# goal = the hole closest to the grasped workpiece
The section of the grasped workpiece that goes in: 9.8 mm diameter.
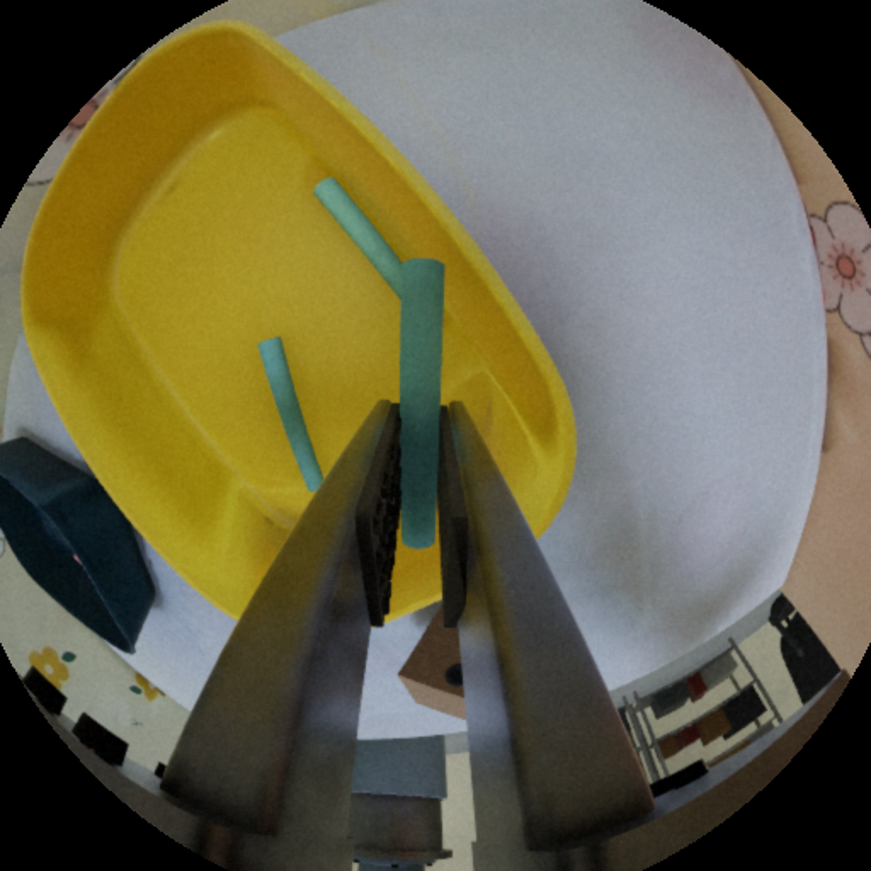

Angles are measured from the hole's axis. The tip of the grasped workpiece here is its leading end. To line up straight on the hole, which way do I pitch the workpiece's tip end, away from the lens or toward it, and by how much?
Away from the lens, 9°
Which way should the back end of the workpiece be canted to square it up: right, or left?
It should be canted left.
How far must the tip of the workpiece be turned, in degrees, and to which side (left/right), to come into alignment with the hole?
15 degrees, right
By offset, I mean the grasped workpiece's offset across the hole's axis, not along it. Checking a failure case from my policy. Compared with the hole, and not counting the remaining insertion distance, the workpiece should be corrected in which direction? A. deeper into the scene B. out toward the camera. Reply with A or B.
A
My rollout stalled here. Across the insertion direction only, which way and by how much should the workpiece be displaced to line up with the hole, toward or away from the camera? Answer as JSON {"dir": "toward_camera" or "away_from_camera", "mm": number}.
{"dir": "away_from_camera", "mm": 5}
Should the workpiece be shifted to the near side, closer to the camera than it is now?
No
